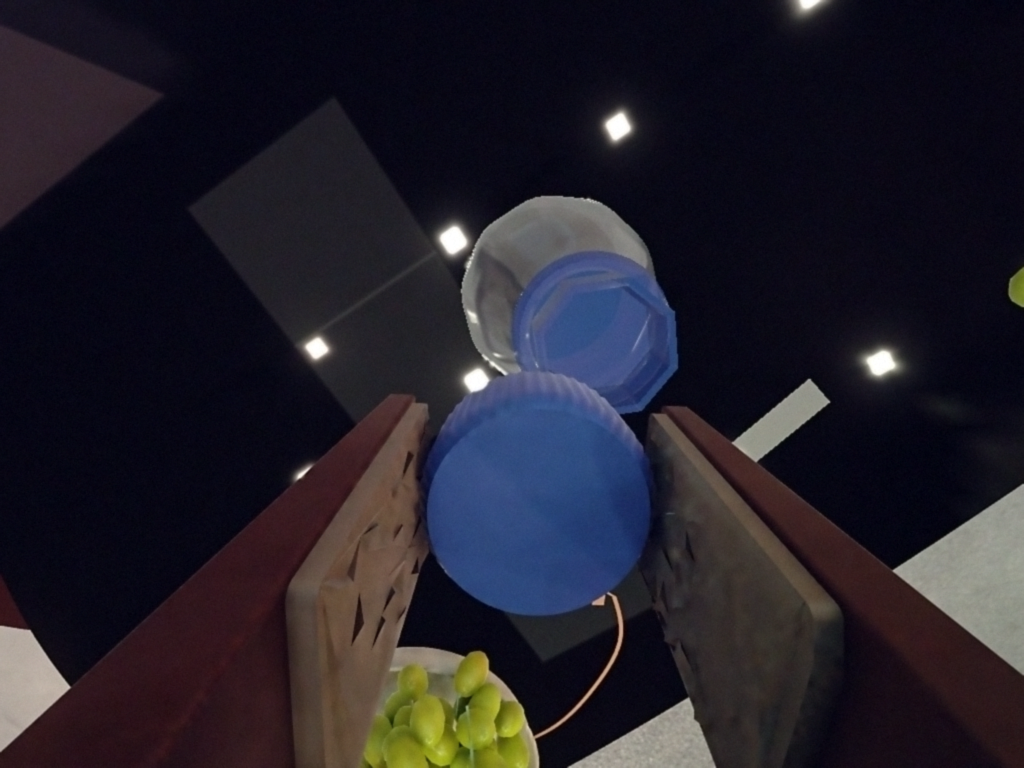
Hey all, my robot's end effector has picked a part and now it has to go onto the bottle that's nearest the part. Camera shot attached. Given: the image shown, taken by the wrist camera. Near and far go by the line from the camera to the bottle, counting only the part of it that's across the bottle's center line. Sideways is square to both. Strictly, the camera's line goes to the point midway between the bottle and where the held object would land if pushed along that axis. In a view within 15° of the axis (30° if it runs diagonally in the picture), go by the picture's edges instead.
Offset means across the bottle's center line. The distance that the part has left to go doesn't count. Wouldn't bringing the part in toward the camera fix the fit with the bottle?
Yes
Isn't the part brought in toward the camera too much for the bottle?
No
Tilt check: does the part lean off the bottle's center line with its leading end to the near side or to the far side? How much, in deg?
5 degrees to the far side
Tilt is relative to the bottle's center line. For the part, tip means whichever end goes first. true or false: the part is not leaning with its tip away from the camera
false
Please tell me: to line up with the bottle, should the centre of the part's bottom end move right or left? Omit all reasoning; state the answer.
Right
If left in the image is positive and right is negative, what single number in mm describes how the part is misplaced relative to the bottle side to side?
+18 mm
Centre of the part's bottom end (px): [532, 467]
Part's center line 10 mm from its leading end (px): [536, 495]
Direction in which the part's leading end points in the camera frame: [0.00, -0.20, 0.98]
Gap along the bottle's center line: 12 mm
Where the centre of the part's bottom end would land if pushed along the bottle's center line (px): [529, 437]
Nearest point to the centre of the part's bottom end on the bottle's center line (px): [624, 369]
